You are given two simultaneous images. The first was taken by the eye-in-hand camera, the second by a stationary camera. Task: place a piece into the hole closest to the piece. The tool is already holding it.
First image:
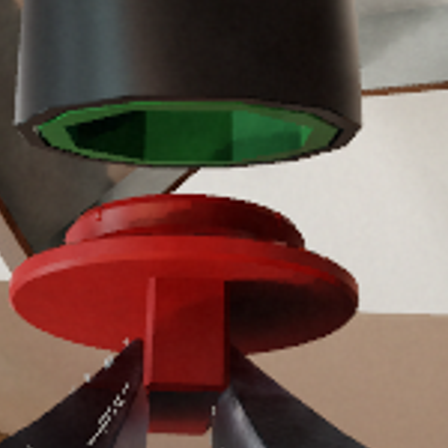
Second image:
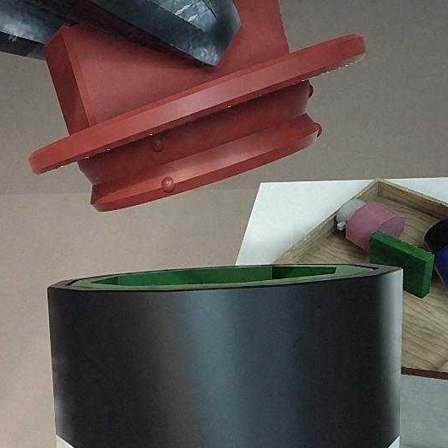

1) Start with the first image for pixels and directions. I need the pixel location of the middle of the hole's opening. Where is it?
(188, 139)

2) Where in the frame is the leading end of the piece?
(185, 240)

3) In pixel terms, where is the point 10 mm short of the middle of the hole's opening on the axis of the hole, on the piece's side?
(187, 194)

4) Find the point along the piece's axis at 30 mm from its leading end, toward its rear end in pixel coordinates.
(180, 409)

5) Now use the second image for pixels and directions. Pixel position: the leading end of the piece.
(199, 176)

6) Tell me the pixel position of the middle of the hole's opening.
(210, 274)

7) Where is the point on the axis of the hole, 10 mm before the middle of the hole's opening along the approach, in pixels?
(209, 221)

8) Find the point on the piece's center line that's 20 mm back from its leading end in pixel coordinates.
(170, 66)

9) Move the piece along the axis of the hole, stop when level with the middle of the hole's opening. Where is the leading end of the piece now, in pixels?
(202, 275)

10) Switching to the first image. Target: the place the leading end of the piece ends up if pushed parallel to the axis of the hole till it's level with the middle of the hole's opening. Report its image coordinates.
(186, 137)

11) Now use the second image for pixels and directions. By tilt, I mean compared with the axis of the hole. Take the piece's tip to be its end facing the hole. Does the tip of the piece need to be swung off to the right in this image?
No.

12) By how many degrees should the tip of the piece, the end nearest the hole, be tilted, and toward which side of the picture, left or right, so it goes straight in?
13° to the left

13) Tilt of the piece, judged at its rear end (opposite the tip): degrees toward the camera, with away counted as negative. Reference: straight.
10°
